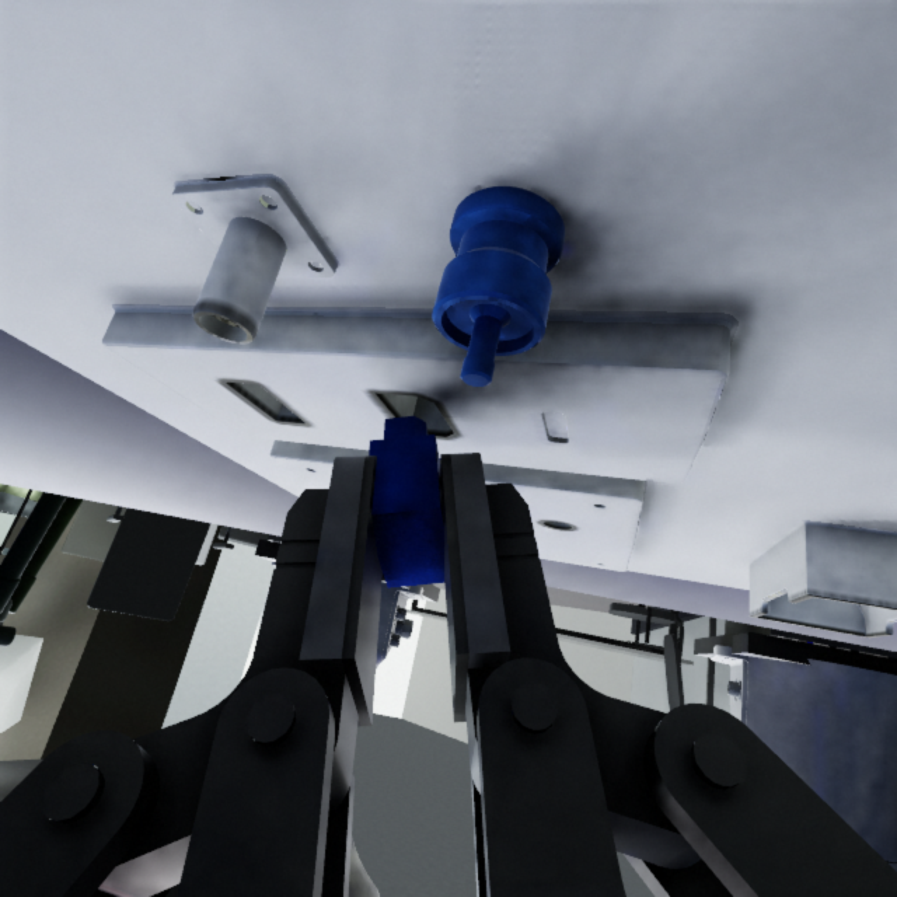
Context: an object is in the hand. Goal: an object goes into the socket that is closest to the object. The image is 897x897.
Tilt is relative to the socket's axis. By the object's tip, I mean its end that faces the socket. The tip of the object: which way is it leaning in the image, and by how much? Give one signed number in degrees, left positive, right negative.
9.8°

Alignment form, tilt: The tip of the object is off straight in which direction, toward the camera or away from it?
The tip is off straight by 30.0° away from the camera.

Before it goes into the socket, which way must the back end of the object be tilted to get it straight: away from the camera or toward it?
The back end must be tilted 30.0° away from the camera.

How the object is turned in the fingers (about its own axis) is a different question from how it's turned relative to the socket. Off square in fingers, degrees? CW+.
-5.8°

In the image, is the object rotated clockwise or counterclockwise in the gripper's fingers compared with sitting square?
counterclockwise

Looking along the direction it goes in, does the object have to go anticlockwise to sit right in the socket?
Yes

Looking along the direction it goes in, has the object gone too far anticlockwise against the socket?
No

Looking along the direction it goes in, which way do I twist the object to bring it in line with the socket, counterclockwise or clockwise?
Twist it 8.2° counterclockwise.
